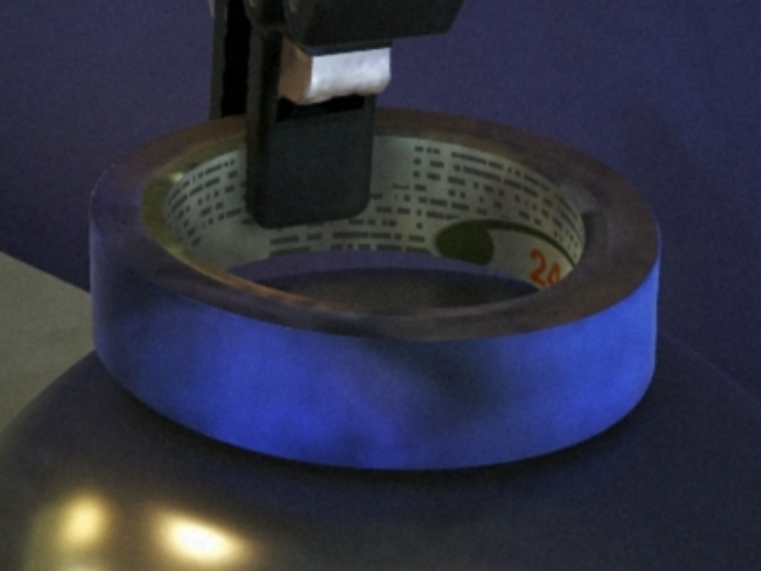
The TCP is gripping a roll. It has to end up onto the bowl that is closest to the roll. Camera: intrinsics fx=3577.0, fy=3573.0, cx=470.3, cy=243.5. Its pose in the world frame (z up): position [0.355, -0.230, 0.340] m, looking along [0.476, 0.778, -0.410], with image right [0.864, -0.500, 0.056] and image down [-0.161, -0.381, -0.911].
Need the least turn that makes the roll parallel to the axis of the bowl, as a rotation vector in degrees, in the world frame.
[0, 0, 0]
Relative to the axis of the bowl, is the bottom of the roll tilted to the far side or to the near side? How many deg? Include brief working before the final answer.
If it were straight, the roll would be seen about 64° from end-on
It's seen about 64° from end-on
Its top leans 64 - 64 = 0°
So: 0 degrees
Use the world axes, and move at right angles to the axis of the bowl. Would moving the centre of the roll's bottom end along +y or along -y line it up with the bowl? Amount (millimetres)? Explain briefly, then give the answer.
Move right ≈ 8.3 mm, along [0.86, -0.50, 0.00]
Move to the far side ≈ -10.7 mm, along [0.50, 0.86, 0.00]
y: 8.3 × -0.5 + -10.7 × 0.86 = -13.4 mm
So: -y, 13.4 mm
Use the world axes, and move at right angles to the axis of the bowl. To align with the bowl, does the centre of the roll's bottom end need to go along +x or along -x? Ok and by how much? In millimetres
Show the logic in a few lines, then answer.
Move right ≈ 8.3 mm, along [0.86, -0.50, 0.00]
Move to the far side ≈ -10.7 mm, along [0.50, 0.86, 0.00]
x: 8.3 × 0.86 + -10.7 × 0.5 = 1.8 mm
So: +x, 1.8 mm
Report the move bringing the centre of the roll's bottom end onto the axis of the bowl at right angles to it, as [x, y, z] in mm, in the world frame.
[1.8, -13.4, 0.0]
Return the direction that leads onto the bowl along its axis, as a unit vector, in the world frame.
[0.00, 0.00, -1.00]
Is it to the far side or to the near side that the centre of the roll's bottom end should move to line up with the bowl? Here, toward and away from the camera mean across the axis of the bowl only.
near side
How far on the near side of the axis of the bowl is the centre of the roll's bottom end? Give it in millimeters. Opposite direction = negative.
-10.7
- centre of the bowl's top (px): [423, 375]
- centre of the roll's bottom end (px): [375, 337]
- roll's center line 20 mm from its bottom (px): [381, 230]
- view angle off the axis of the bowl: 64 degrees
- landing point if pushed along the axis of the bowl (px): [375, 345]
